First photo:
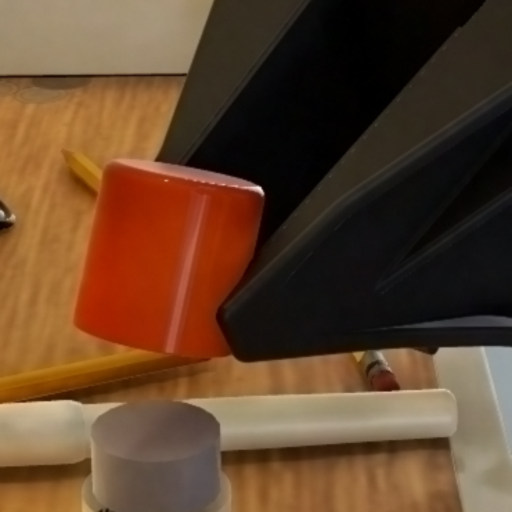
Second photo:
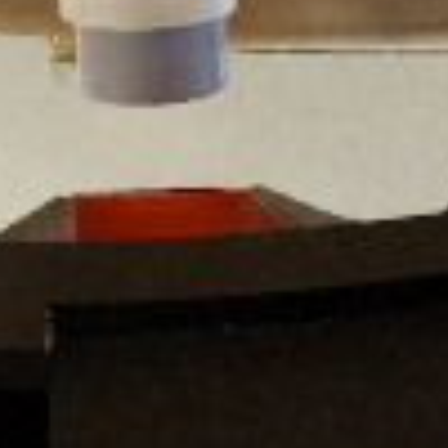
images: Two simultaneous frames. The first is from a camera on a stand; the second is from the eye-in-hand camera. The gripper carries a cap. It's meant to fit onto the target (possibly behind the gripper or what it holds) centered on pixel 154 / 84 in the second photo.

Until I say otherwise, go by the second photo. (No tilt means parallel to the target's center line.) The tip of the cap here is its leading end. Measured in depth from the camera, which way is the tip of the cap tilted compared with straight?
Away from the camera
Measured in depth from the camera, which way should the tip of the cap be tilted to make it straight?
Toward the camera
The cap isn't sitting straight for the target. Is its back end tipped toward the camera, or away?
Toward
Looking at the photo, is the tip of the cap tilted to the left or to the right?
To the right.
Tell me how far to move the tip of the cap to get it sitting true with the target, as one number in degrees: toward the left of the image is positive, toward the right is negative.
1.6°
